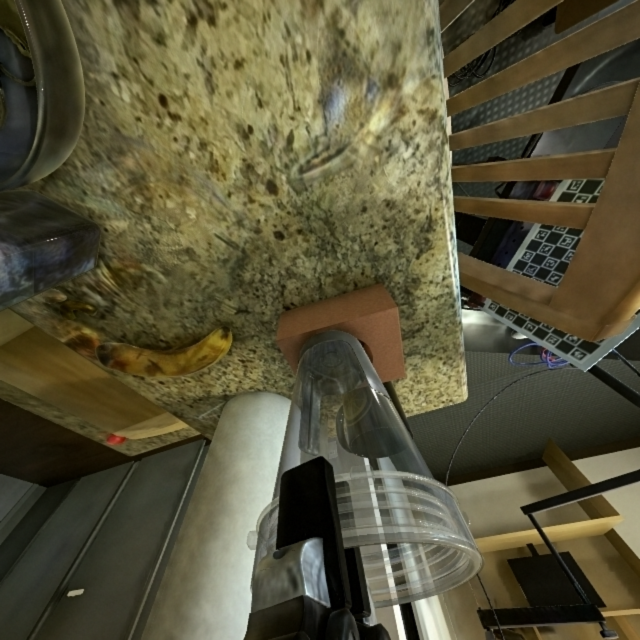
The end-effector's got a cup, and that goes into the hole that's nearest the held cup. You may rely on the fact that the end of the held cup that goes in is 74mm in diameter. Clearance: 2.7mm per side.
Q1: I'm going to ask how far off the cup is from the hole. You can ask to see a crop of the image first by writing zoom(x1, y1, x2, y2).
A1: zoom(100, 210, 490, 600)
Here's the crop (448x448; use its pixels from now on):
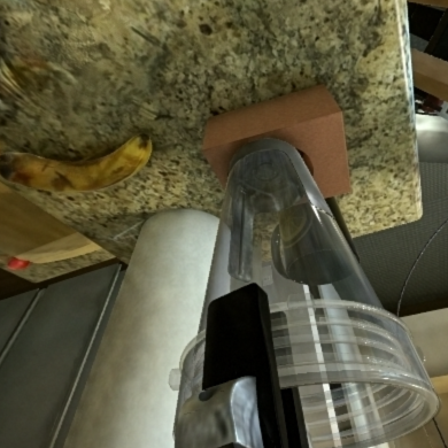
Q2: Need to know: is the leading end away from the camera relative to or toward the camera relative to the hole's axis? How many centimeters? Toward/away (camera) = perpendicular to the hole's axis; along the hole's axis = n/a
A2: Toward, 1.90 cm
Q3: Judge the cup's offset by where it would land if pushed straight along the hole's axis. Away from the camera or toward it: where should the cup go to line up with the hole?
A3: Away from it
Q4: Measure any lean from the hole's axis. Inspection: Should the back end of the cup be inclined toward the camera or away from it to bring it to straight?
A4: The back end should be inclined 5.9° away from the camera.
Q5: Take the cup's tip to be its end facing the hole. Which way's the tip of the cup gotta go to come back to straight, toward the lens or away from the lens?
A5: Toward
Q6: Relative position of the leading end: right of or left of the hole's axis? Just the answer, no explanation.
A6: Left
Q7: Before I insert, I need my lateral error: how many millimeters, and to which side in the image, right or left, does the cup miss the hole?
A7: 6.9 mm, left
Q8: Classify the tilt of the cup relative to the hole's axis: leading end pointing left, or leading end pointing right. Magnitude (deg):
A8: Left, 1.1 degrees
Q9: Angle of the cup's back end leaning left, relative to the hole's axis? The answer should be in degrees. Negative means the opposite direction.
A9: -1.1
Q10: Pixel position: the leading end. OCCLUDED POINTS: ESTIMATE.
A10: [265, 167]
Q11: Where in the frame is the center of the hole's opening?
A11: [274, 176]
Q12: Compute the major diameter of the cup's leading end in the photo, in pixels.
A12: 71 px
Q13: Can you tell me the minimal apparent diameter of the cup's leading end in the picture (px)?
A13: 57 px
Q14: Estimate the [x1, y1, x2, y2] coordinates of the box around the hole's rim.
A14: [234, 145, 313, 201]
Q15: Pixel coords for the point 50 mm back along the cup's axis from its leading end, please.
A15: [272, 208]
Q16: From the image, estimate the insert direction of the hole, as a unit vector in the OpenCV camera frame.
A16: [-0.05, -0.57, 0.82]
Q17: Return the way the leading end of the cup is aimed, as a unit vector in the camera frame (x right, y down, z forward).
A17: [-0.05, -0.48, 0.88]
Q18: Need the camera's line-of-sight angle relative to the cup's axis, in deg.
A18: 38.5 degrees
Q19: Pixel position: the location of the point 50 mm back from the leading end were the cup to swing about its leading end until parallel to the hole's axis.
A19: [271, 213]
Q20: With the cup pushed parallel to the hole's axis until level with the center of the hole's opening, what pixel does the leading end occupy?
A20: [265, 163]
